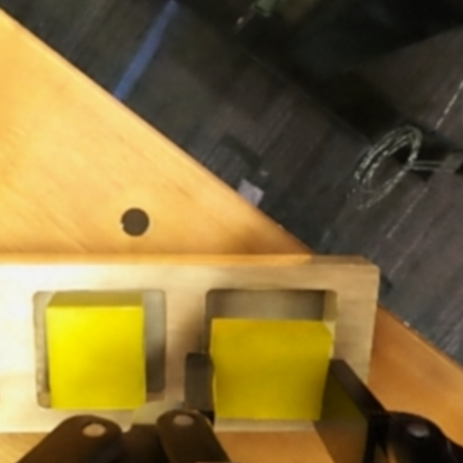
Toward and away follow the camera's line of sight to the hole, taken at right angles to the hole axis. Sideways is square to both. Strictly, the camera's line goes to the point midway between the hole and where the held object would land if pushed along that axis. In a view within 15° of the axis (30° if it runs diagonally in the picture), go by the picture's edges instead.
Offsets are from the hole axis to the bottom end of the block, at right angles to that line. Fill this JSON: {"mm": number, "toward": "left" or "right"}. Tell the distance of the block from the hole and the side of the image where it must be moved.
{"mm": 2.8, "toward": "right"}
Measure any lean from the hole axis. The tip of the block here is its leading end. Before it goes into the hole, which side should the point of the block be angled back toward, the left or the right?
It should be angled back toward the left.
